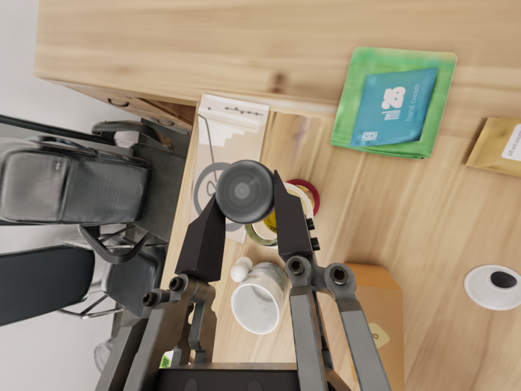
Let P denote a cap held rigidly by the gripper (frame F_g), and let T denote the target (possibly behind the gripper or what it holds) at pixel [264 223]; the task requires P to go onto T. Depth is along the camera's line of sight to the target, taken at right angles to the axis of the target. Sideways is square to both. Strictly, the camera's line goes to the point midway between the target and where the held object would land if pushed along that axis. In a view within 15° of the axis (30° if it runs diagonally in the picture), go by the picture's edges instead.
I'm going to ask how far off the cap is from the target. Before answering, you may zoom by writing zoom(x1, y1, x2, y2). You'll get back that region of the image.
zoom(130, 100, 330, 300)
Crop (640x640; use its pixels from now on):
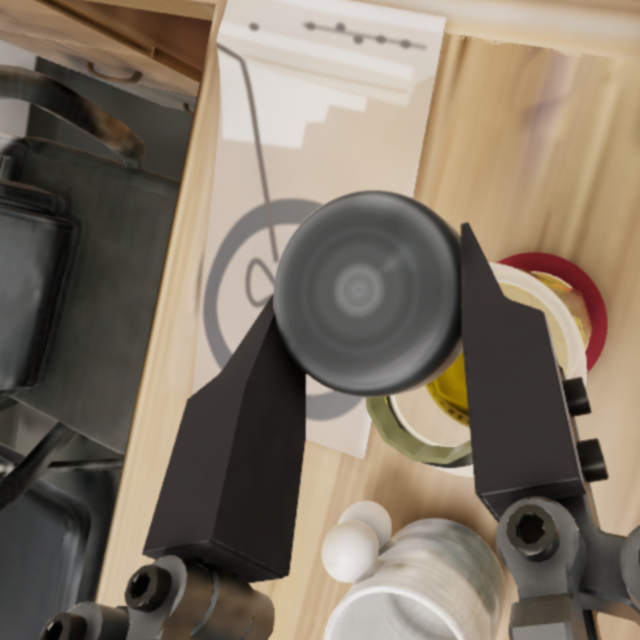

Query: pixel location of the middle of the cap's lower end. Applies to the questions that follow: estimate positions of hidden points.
[383, 296]

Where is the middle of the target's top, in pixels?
[429, 394]

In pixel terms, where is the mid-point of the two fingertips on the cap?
[379, 255]

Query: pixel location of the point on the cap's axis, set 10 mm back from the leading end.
[365, 291]

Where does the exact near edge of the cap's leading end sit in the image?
[474, 261]

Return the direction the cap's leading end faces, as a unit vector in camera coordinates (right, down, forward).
[0.29, 0.08, 0.95]

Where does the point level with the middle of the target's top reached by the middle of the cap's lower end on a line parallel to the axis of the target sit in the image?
[417, 294]

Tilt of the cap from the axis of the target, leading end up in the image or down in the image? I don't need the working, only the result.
Down

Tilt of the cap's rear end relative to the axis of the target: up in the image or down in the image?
Up

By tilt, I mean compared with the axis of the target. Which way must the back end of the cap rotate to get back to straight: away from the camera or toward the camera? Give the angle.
Away from the camera, 4°

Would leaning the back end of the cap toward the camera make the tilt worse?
Yes

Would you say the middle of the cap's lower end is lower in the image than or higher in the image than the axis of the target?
Higher
